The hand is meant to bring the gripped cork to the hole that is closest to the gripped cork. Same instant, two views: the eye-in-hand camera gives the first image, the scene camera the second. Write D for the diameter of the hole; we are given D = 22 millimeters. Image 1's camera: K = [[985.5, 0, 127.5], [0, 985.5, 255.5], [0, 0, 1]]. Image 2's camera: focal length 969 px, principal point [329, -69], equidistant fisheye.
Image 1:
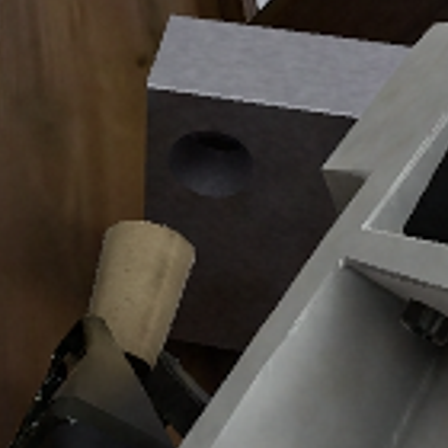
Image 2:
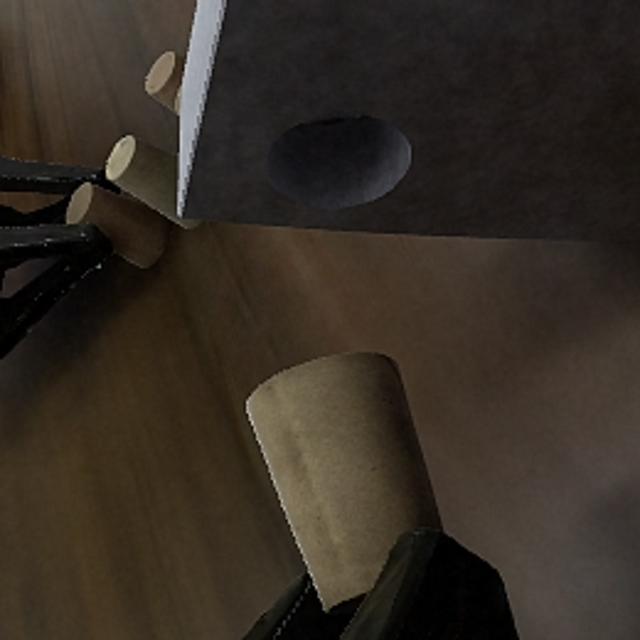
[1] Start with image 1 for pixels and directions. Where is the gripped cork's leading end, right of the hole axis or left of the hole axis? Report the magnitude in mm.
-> 9 mm left
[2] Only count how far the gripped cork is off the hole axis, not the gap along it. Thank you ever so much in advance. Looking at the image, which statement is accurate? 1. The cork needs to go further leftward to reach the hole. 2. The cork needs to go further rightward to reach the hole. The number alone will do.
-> 2
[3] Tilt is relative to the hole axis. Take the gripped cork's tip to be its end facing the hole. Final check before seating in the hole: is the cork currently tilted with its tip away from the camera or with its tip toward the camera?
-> It is tilted with its tip 12° toward the camera.
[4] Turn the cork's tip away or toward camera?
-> away
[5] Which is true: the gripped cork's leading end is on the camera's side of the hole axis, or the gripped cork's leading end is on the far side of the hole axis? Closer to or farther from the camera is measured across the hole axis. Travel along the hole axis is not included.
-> Camera's side
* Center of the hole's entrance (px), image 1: [211, 164]
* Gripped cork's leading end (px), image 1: [149, 246]
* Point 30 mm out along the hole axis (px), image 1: [189, 250]
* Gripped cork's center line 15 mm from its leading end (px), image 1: [133, 302]
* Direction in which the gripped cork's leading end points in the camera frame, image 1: [0.25, -0.84, 0.48]
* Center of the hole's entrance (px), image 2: [338, 163]
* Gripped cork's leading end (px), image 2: [322, 388]
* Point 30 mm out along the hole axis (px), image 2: [360, 334]
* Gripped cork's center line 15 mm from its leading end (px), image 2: [355, 487]
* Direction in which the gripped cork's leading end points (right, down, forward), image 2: [-0.28, -0.62, 0.73]
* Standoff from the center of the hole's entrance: 34 mm
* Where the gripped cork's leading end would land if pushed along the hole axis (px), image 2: [303, 197]
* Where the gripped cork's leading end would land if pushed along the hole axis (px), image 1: [178, 149]
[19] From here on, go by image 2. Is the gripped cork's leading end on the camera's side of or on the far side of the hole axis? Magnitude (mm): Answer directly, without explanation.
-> 7 mm to the far side
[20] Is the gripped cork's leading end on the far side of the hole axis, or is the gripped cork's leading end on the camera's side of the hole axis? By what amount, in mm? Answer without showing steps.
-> 7 mm to the far side
